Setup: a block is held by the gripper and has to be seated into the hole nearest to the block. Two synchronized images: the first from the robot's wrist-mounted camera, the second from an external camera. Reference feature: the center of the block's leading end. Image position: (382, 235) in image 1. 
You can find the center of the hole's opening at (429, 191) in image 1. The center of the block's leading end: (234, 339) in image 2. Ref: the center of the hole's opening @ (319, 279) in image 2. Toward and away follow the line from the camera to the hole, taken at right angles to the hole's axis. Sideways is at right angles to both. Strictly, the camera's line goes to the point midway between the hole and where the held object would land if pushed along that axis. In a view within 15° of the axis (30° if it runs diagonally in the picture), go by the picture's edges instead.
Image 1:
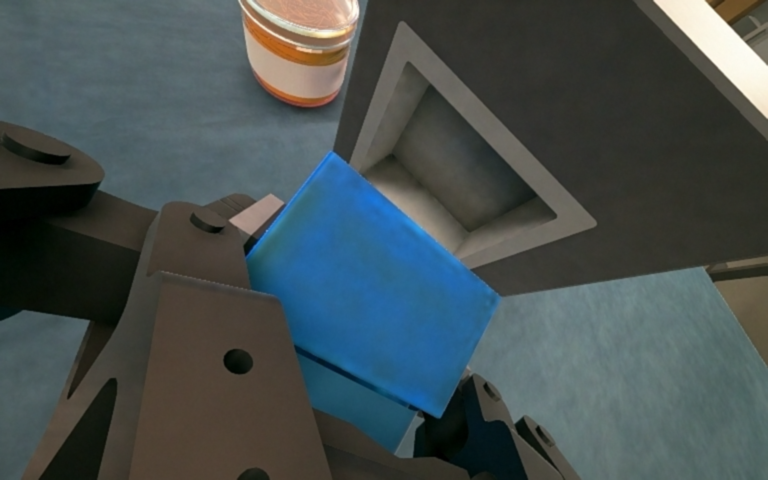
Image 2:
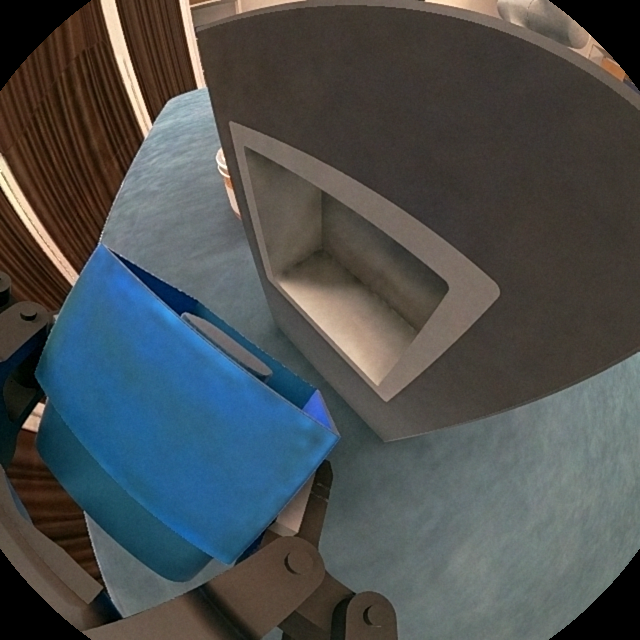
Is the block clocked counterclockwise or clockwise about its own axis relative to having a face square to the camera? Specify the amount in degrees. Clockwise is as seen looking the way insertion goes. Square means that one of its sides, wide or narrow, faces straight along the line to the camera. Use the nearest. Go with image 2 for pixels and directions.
14° counterclockwise
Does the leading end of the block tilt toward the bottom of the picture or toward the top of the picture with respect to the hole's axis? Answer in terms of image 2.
up
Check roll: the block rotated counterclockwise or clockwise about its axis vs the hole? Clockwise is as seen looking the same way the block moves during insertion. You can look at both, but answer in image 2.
clockwise
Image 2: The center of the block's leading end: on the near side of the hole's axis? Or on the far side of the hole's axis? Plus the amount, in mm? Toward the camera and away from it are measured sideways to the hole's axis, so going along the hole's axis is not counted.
0 mm
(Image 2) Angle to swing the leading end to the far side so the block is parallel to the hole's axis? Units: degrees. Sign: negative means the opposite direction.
+6
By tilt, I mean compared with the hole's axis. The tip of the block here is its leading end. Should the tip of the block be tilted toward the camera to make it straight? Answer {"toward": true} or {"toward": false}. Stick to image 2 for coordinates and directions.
{"toward": false}
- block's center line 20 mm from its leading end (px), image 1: (351, 282)
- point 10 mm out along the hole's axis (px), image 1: (415, 204)
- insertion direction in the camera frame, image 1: [0.64, -0.62, 0.46]
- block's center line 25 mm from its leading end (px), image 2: (187, 408)
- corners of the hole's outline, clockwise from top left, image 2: (243, 144), (451, 286), (377, 386), (273, 278)
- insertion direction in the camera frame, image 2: [0.76, -0.58, 0.30]
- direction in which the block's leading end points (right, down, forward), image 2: [0.58, -0.80, 0.14]
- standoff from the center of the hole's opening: 31 mm
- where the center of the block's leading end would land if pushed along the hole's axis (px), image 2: (319, 277)
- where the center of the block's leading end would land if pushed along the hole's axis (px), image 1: (430, 190)
